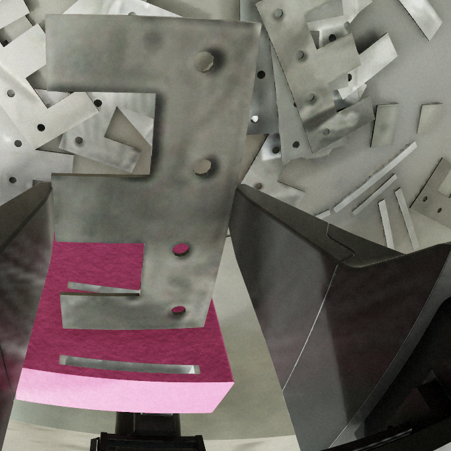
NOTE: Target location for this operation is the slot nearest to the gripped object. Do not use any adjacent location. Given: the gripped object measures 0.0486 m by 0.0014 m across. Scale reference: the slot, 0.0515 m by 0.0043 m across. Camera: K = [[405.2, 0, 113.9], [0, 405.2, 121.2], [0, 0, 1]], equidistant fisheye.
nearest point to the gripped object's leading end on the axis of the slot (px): (147, 326)
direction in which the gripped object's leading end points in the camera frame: [-0.02, 0.92, 0.39]
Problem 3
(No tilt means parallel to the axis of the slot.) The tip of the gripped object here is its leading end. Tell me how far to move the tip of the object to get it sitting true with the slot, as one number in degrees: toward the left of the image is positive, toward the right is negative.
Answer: 8°
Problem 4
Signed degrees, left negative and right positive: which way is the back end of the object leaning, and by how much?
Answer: -8°
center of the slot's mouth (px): (131, 366)
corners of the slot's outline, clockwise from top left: (66, 355), (193, 365), (194, 373), (65, 364)
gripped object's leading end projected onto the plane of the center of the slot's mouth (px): (119, 368)
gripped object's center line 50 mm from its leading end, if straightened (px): (171, 213)
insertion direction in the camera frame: [-0.18, 0.91, 0.37]
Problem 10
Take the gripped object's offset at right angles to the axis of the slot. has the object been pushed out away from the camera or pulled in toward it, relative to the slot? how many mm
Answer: pulled in toward the camera, 2.8 mm
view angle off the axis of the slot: 35 degrees
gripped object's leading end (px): (134, 328)
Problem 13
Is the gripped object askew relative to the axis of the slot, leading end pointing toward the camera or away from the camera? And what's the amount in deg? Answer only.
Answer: away, 4 degrees
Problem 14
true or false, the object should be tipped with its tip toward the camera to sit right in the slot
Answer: true
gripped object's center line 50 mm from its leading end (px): (143, 213)
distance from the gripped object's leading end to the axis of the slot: 5.1 mm
